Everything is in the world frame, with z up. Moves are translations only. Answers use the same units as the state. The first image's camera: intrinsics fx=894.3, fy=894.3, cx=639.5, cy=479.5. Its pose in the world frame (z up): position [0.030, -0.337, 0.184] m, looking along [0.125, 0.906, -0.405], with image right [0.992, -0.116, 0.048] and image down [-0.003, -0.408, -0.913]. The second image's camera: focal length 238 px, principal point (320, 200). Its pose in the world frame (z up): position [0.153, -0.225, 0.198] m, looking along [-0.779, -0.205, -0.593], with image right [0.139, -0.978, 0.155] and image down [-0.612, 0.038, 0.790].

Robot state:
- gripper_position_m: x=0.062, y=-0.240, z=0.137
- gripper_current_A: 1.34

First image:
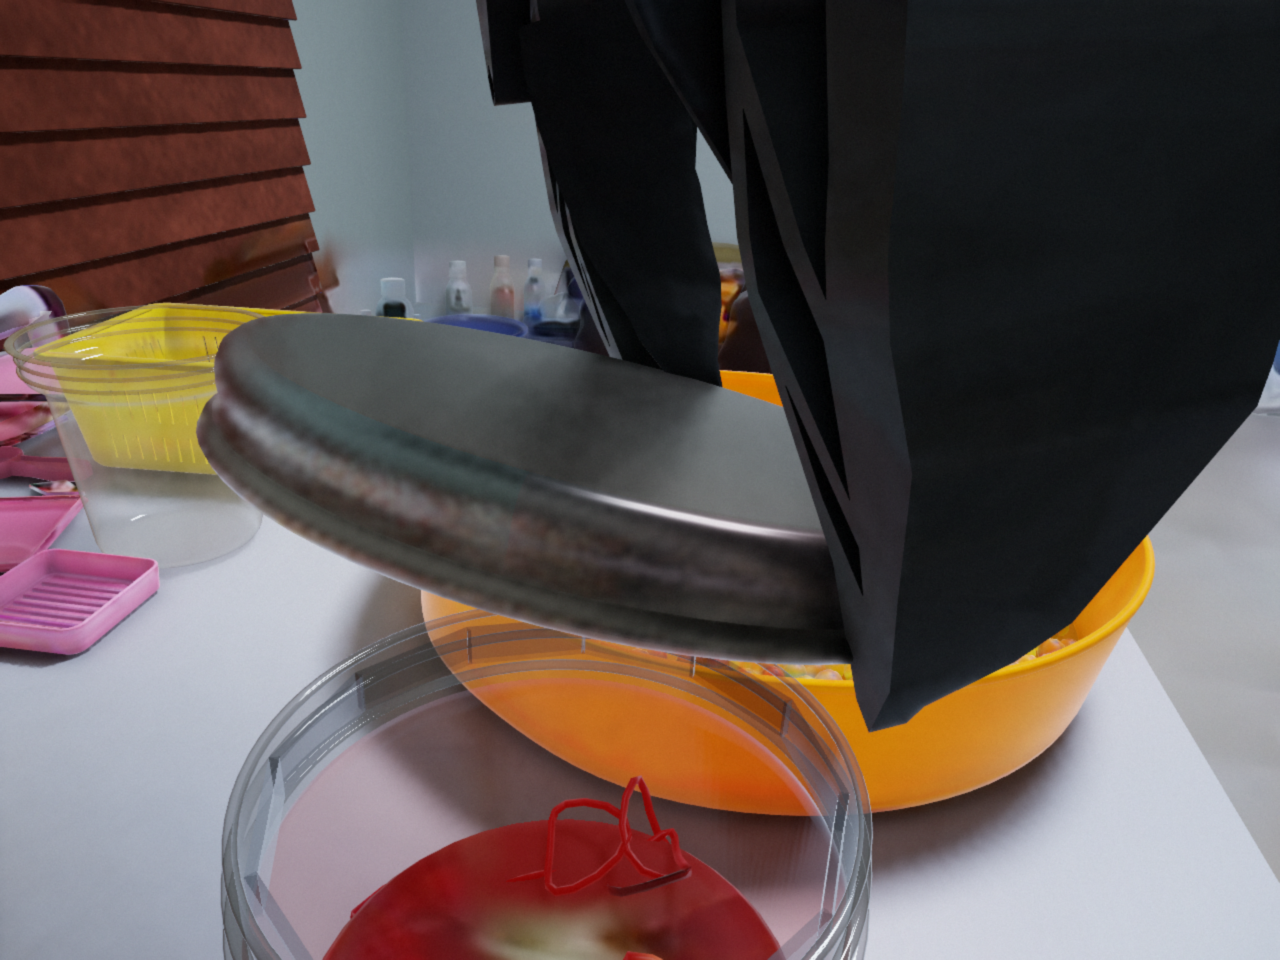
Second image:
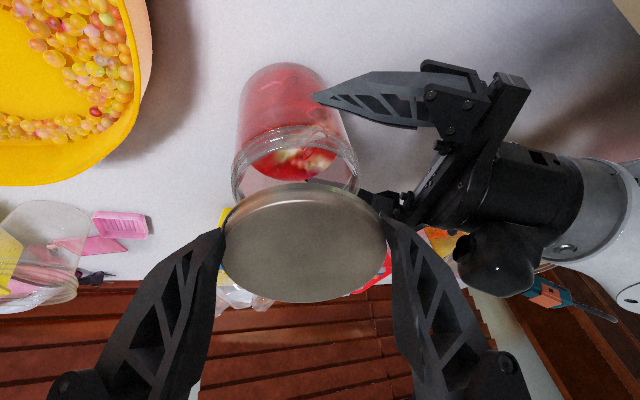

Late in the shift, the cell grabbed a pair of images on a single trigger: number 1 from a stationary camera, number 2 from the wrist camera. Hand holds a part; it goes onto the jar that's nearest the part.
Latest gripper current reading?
1.34 A

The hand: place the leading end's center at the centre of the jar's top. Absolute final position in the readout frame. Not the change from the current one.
x=0.058, y=-0.242, z=0.097

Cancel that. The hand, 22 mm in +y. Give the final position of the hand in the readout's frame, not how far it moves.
x=0.062, y=-0.218, z=0.137
